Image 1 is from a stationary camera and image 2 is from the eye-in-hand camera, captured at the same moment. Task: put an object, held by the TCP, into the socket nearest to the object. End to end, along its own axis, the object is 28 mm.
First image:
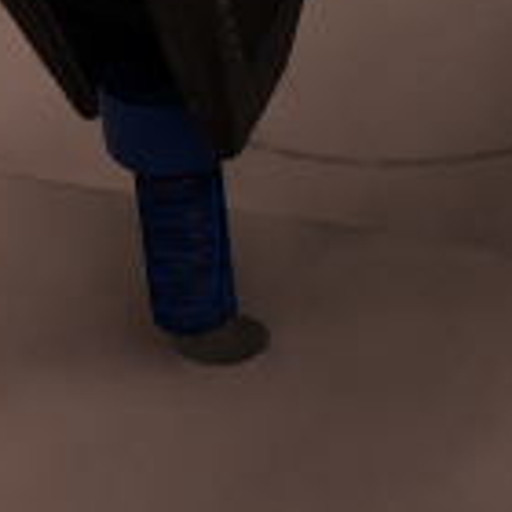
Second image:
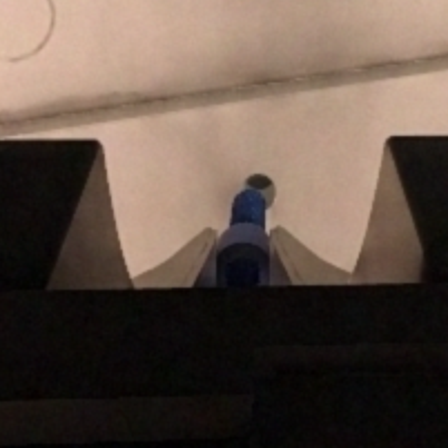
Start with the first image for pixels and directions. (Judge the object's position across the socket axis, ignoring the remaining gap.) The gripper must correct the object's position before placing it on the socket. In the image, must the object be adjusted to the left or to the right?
To the right
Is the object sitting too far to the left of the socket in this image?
Yes
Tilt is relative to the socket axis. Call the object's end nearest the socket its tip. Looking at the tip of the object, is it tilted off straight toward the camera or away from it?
Away
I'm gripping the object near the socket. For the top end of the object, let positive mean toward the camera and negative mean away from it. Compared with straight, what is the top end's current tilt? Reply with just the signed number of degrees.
4
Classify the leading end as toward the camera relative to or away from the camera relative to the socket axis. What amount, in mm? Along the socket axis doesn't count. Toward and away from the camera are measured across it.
0 mm
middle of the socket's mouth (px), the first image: (221, 338)
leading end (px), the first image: (194, 309)
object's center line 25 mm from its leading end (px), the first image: (167, 96)
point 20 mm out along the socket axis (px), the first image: (210, 161)
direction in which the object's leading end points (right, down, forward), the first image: [0.11, 0.80, 0.59]
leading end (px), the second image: (249, 204)
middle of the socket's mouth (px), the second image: (257, 193)
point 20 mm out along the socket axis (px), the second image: (254, 229)
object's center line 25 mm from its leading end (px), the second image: (242, 264)
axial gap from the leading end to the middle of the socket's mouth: 4 mm
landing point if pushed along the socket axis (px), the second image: (250, 199)
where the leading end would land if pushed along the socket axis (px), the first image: (196, 341)
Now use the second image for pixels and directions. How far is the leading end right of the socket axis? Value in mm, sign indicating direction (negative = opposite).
-2
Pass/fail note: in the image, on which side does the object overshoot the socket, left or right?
Left
